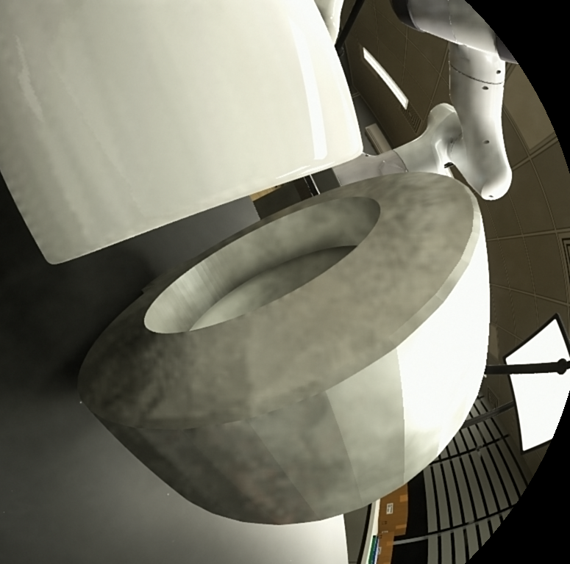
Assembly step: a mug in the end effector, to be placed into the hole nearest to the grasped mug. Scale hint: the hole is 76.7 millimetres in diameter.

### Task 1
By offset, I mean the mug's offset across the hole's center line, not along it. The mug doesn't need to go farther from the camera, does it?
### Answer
Yes, it does.
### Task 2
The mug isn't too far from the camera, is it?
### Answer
No, it isn't.
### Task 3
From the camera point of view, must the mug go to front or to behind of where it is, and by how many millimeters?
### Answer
To behind, 19.6 mm
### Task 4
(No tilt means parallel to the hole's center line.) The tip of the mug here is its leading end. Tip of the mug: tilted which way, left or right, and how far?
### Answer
10° to the left
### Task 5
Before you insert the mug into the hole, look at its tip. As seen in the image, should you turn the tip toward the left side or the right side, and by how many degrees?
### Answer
The right side, 10 degrees
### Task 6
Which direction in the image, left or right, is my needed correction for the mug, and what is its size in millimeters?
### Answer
Right, 4.9 mm
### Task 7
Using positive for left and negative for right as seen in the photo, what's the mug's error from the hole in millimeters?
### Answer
+4.9 mm
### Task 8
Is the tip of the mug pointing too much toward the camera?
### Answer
No
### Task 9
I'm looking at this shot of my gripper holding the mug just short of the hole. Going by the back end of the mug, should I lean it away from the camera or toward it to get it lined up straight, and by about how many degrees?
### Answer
Away from the camera, 5°
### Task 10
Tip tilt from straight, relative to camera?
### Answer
5° away from the camera.
